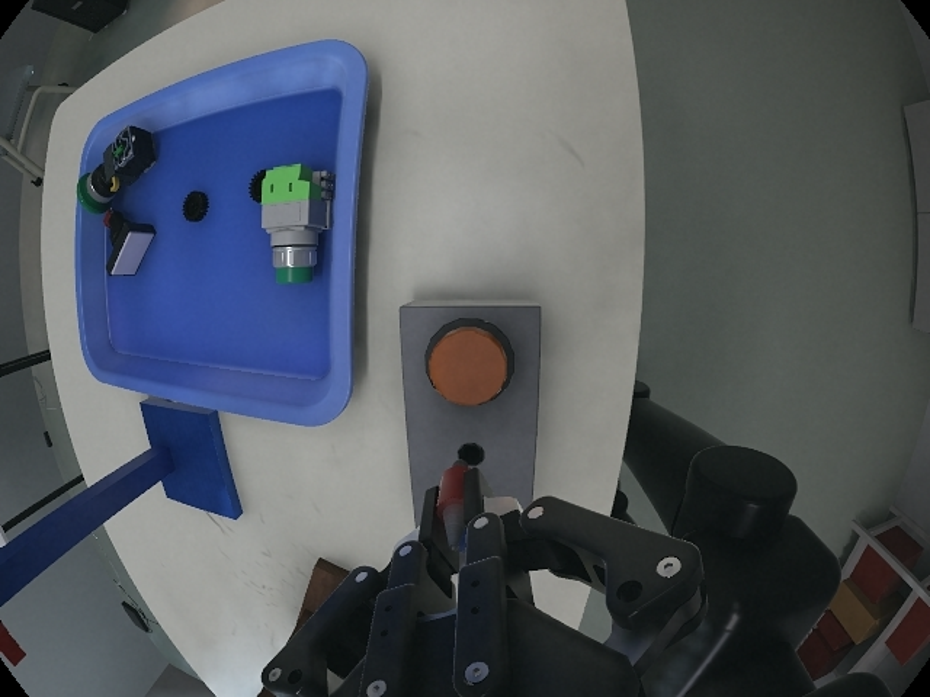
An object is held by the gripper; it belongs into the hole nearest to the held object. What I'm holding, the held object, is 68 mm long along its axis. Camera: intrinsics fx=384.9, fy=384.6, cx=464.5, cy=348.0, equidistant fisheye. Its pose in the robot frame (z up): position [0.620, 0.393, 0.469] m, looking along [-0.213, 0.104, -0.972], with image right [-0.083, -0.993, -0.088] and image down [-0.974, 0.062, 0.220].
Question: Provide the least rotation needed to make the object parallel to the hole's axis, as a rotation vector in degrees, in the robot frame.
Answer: [-4, -3, 0]
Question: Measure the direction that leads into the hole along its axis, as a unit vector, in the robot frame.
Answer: [0.00, 0.00, -1.00]
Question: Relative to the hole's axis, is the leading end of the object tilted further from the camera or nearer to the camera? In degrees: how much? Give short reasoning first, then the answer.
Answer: If it were straight, the object would be seen about 30° from end-on
It's seen about 27° from end-on
Its tail end leans 30 - 27 = 3° nearer to the camera, so its leading end points further from the camera
Answer: 3° further
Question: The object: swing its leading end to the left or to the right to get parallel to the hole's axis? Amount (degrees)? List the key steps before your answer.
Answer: Leading end at [460, 463]
50 mm back along its center line: [455, 520]
If it were straight, that would be at [448, 525]
The difference has a component of 6.7 px to the right
At about 2.59 px/mm, that's 6.7 / 2.59 = 2.6 mm
Its tail end leans asin(2.6 / 50) = 3° that way, so its leading end points to the left
Answer: 3° right
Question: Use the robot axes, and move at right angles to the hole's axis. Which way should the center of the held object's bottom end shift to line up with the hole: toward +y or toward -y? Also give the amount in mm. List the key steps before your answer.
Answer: Move to the right ≈ 4.5 mm, along [-0.23, -0.97, 0.00]
Move further from the camera ≈ 2.4 mm, along [-0.97, 0.23, 0.00]
y: 4.5 × -0.97 + 2.4 × 0.23 = -3.8 mm
Answer: 3.8 mm -y
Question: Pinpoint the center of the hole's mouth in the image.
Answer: [471, 454]
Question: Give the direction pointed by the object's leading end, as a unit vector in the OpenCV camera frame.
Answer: [0.03, -0.17, 0.98]
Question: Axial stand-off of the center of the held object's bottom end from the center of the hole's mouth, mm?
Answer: 14.9 mm
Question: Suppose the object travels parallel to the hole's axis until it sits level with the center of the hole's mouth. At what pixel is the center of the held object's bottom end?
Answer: [463, 449]
